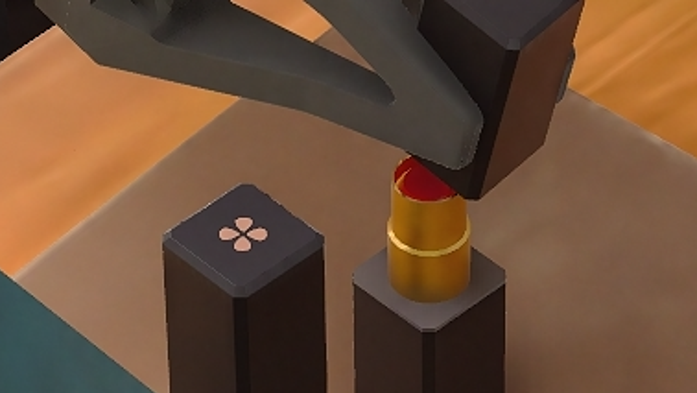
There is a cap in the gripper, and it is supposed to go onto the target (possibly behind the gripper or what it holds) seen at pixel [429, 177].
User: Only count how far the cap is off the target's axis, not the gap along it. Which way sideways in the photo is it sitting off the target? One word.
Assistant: right
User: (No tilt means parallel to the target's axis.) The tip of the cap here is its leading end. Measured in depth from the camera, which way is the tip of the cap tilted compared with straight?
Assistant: Away from the camera
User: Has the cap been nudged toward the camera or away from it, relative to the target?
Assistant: Away from it
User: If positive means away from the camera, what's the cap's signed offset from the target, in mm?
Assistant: +1.3 mm
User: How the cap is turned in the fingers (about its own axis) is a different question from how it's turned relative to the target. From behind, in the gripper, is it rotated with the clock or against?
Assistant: against
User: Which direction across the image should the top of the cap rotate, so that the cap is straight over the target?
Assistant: Left
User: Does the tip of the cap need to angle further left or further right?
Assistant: Further right
